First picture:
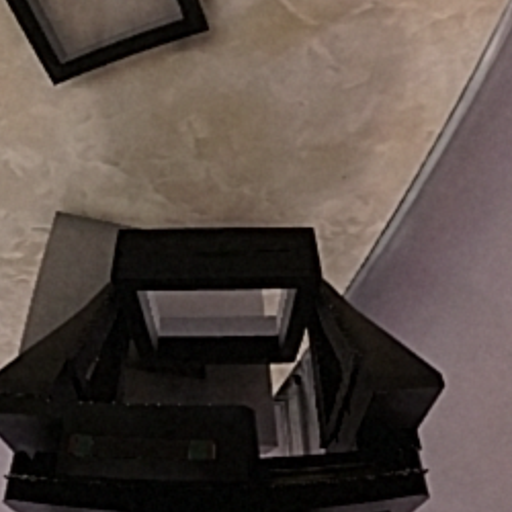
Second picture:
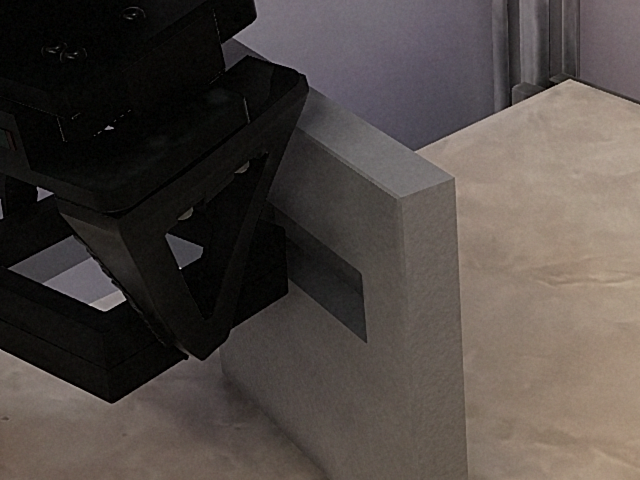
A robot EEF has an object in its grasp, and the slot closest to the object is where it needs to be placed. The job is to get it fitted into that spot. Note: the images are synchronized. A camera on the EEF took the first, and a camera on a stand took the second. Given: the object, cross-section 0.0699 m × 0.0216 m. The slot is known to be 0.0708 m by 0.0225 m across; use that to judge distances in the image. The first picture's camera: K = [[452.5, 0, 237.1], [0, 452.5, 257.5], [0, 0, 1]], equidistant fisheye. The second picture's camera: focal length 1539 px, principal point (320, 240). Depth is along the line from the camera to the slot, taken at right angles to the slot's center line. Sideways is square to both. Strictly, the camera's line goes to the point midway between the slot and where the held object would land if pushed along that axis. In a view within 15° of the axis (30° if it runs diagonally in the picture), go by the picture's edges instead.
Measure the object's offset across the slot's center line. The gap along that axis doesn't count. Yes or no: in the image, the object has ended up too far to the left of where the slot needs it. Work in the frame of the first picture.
No
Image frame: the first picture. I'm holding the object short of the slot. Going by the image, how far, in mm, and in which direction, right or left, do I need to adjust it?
30 mm, left
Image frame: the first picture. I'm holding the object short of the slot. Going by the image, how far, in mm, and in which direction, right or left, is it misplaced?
30 mm, right
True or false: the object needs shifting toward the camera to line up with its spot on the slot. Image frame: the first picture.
True
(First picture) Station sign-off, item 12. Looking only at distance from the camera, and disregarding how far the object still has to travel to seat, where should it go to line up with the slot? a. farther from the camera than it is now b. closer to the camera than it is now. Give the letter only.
b
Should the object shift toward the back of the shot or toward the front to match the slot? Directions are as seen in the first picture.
Toward the front
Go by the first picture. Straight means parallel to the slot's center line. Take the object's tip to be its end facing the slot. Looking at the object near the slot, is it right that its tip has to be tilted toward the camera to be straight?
Yes
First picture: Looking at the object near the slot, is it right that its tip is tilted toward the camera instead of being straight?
No
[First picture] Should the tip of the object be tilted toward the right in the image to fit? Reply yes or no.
no
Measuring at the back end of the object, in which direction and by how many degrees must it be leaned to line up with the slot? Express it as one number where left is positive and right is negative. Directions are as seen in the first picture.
-17°
